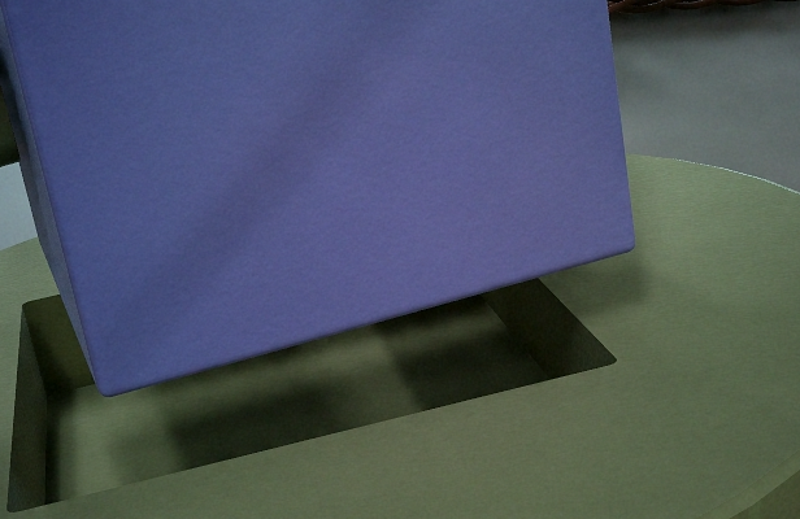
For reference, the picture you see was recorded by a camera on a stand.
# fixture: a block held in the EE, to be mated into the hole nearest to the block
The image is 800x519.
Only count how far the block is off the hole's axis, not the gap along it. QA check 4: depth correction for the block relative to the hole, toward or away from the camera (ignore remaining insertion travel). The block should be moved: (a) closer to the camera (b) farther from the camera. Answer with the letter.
a
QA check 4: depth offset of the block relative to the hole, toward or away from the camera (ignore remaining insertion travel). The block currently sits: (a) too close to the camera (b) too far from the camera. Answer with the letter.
b
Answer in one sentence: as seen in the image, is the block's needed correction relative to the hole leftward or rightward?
Its needed correction is leftward.
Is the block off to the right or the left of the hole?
It's off to the right.
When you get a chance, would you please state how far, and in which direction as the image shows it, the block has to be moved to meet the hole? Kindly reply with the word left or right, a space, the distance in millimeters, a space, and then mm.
left 5.4 mm
